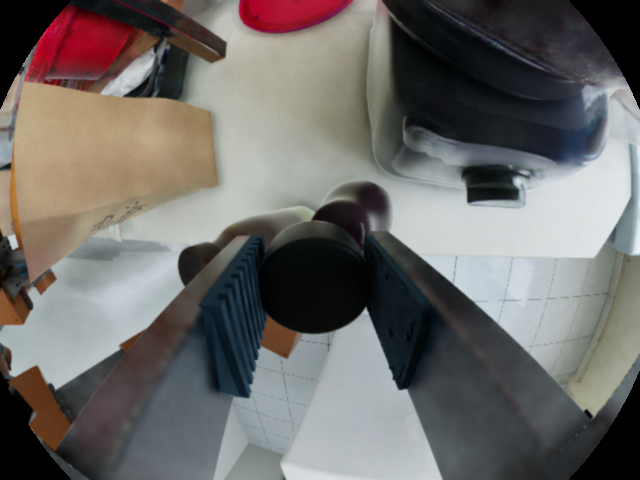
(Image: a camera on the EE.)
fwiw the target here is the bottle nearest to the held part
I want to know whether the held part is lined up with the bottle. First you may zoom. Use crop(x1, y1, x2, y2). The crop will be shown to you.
crop(210, 140, 410, 340)
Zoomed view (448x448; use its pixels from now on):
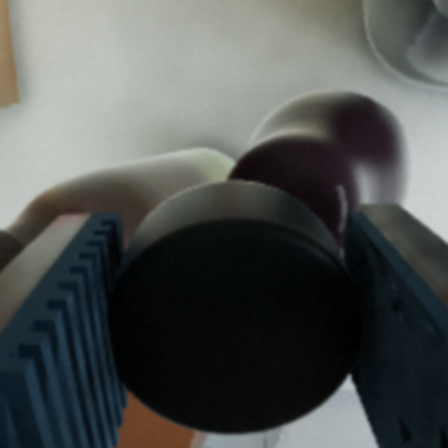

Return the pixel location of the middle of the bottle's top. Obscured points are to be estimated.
(283, 211)

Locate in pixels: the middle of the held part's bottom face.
(232, 284)

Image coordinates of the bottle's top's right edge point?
(342, 215)

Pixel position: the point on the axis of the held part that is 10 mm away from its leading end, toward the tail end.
(234, 323)

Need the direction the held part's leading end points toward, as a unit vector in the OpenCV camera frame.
[-0.05, -0.38, 0.92]

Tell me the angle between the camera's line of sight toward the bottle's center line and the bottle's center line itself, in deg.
16.3

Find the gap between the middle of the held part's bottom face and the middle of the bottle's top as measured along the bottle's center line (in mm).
23.1

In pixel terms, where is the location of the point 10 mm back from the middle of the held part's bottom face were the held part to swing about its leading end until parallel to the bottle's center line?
(207, 309)

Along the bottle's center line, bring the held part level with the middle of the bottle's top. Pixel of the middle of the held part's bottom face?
(270, 245)

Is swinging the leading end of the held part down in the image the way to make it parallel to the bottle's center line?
Yes

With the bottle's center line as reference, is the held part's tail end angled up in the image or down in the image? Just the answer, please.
Down

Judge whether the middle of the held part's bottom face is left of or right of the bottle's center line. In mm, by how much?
2.3 mm left

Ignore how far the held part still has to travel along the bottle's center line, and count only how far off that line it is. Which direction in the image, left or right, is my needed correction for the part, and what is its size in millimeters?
Right, 2.3 mm

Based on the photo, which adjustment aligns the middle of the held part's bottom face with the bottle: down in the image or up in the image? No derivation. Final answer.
Up

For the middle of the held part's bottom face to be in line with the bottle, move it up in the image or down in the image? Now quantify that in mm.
6.4 mm up

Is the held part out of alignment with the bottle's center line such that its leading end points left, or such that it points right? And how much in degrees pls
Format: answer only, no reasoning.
18.8° left

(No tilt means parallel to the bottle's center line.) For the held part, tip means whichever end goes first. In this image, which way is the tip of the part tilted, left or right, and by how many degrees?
Left, 18.8 degrees

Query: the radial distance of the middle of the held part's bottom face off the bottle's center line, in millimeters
6.8
